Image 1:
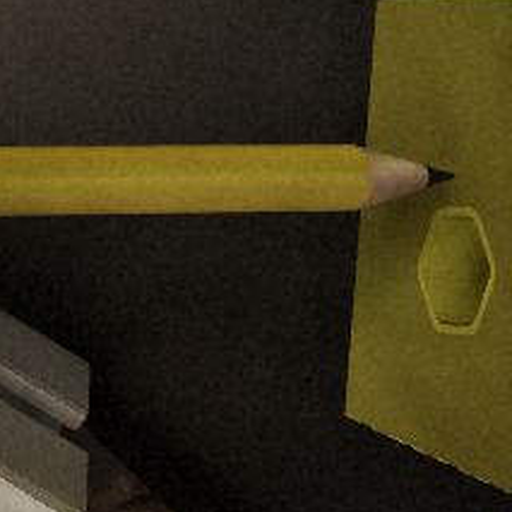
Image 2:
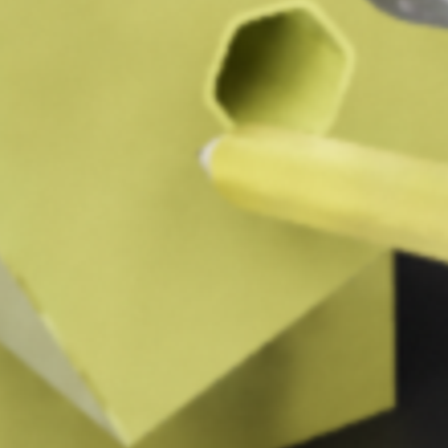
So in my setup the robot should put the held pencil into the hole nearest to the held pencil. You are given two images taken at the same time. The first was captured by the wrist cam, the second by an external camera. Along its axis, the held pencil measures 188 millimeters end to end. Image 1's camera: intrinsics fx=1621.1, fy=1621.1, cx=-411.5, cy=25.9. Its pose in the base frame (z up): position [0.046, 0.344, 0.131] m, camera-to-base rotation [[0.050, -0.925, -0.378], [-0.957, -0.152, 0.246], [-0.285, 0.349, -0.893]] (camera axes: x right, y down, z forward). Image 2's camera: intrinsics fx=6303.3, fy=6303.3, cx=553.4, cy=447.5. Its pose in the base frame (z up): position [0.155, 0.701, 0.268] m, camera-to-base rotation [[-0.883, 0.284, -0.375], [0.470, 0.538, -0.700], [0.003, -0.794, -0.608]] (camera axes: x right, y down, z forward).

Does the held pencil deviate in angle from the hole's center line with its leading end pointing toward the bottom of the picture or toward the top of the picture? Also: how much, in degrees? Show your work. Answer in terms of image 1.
Leading end at (452, 176)
30 mm back along its center line: (192, 179)
If it were straight, that would be at (167, 153)
The difference has a component of 24.6 px toward the bottom of the picture
At about 9.88 px/mm, that's 24.6 / 9.88 = 2.5 mm
Its tail end leans asin(2.5 / 30) = 5° that way, so its leading end points toward the top of the picture
=> up, 5°
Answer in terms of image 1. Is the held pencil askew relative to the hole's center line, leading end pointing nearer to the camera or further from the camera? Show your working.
If it were straight, the held pencil would be seen about 60° from end-on
It's seen about 50° from end-on
Its tail end leans 60 - 50 = 10° nearer to the camera, so its leading end points further from the camera
=> further
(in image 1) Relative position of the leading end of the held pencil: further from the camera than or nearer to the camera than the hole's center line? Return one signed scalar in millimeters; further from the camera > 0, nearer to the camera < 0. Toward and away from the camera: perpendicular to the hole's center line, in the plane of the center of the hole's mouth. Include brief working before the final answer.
Image 1: leading end at (452, 176), hole at (454, 270)
Image 2: leading end at (199, 153), hole at (280, 75)
Let g be the gap along the axis, d the offset away from image 1's camera, and s the offset downward in image 1
s ≈ -9.6 mm
In image 1 it looks 0.3 mm out along the axis: 0.86 g + 0.51 d + 0.01 s = 0.3
In image 2 it looks -2.1 mm out along the axis: 0.45 g + 0.85 d + 0.28 s = -2.1
Solving: g = 0.1 mm, d = 0.7 mm
=> 0.7
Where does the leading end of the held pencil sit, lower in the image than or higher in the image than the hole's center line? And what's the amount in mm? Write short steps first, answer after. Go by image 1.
Leading end at (452, 176), hole at (454, 270)
Gap along the axis ≈ 0.3 mm
Pushed straight in, it lands at (455, 176)
Its miss has a component of 93.8 px toward the top of the picture
Scale that way ≈ 9.73 px/mm
Offset = 93.8 / 9.73 = 9.6 mm
=> higher, 9.6 mm
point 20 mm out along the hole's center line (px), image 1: (263, 255)
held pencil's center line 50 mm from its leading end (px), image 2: (412, 204)
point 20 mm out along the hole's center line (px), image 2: (371, 135)
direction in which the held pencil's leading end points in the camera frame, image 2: [-0.38, -0.12, 0.92]
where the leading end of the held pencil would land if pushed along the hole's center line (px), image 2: (198, 153)
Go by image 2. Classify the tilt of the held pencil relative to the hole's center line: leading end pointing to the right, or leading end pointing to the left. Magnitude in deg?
right, 2°
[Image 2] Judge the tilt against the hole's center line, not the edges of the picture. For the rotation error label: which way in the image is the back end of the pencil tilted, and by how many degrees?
Left, 2°
